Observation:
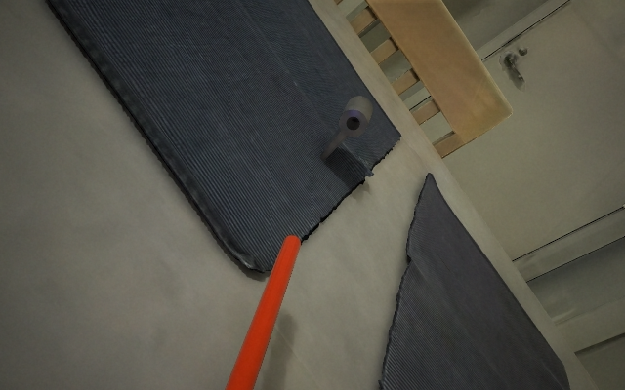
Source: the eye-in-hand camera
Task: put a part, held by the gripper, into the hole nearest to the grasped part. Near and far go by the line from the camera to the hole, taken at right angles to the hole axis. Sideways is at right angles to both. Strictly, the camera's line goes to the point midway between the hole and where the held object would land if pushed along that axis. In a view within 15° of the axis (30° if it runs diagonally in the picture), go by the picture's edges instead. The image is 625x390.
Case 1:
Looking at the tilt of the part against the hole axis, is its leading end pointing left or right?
Left
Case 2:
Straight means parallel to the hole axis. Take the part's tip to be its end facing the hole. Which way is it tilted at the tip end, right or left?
left
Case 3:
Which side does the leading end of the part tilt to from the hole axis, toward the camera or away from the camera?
Away
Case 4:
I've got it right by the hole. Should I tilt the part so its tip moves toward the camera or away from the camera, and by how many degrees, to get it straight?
Tip toward the camera, 3°
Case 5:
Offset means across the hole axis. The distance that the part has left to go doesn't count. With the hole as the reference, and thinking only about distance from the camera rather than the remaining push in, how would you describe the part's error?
Further from the camera than the target
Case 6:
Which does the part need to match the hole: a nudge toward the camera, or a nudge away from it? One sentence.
It needs a nudge toward the camera.
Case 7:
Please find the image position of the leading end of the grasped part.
[292, 242]
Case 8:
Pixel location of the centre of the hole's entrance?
[353, 123]
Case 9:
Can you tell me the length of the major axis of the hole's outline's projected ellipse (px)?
14 px
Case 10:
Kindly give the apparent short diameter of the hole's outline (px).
13 px
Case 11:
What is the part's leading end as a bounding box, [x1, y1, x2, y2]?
[283, 234, 301, 250]
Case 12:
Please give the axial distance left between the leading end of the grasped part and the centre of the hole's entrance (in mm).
164.3 mm
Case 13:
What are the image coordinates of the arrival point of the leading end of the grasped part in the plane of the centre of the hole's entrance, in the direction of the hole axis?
[345, 131]
